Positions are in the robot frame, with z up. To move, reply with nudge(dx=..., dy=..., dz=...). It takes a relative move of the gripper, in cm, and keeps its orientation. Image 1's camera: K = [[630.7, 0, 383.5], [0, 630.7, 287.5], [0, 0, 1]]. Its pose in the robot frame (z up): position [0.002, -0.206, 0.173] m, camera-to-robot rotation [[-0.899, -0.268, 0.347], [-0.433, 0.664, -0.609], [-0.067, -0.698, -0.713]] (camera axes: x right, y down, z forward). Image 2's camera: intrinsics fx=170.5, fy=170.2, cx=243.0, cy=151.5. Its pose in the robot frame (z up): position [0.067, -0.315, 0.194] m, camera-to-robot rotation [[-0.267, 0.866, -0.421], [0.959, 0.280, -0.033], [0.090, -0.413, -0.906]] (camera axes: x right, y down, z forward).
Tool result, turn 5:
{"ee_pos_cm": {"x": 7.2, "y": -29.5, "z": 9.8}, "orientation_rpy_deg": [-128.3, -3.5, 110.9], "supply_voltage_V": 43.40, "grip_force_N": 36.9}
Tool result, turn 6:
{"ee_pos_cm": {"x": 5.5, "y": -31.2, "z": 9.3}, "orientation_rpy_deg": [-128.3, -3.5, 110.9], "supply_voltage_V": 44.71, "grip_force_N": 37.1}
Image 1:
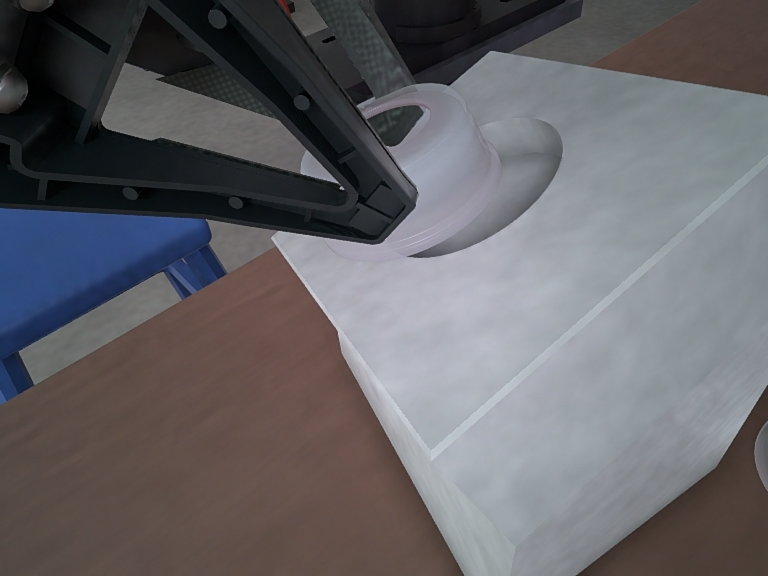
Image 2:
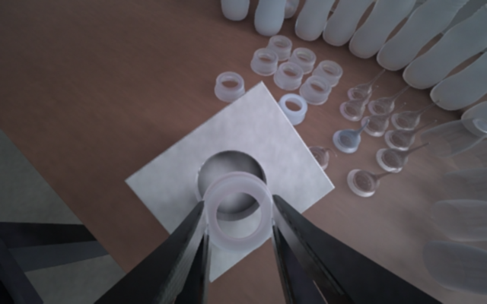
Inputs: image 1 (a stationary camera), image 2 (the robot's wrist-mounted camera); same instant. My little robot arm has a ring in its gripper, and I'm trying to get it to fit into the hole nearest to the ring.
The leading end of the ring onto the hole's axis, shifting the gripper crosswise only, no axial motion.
nudge(dx=-0.9, dy=-0.7, dz=0.6)

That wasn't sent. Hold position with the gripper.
nudge(dx=0.0, dy=0.0, dz=0.0)

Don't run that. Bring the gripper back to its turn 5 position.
nudge(dx=1.7, dy=1.7, dz=0.5)
